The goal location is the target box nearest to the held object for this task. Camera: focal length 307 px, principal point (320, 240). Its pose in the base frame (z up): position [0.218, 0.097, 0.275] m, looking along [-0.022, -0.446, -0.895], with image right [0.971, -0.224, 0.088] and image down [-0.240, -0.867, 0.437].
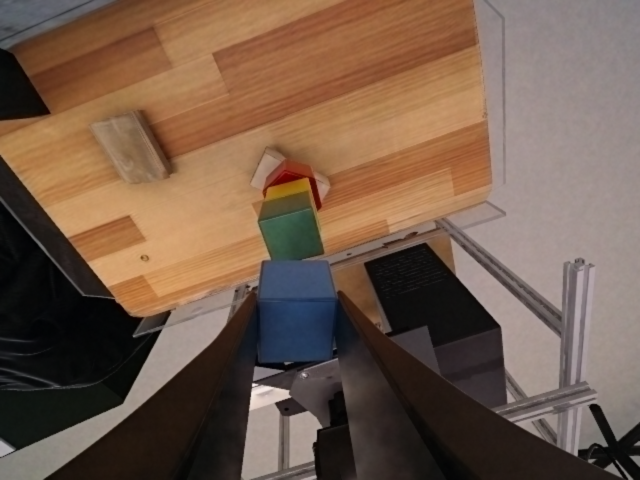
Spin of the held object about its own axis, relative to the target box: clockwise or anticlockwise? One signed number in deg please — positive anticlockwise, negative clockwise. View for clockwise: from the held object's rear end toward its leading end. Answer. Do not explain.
-16
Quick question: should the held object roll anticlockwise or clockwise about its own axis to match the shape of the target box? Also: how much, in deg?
Anticlockwise, 16°
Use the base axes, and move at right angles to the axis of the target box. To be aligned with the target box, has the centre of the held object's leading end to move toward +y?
Yes
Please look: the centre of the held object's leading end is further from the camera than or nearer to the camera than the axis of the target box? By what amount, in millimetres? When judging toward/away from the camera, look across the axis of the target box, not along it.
Further, 9.6 mm
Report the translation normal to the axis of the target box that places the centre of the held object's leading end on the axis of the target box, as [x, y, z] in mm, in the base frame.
[1.5, 9.5, 0.0]
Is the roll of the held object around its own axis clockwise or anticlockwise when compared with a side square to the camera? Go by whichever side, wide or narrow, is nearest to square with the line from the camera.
Clockwise
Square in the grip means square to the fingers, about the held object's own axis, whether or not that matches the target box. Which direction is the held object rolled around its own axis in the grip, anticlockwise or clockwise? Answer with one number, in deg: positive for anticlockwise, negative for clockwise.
-1
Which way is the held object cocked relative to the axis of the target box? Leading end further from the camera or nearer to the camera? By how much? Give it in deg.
Nearer, 1°
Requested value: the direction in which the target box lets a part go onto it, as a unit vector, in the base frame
[0.00, 0.00, -1.00]
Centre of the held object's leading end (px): (294, 288)
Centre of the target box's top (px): (291, 238)
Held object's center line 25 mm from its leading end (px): (296, 328)
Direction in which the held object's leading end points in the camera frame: [-0.10, -0.45, 0.89]
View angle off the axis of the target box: 26°
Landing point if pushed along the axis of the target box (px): (293, 254)
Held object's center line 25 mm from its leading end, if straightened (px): (295, 328)
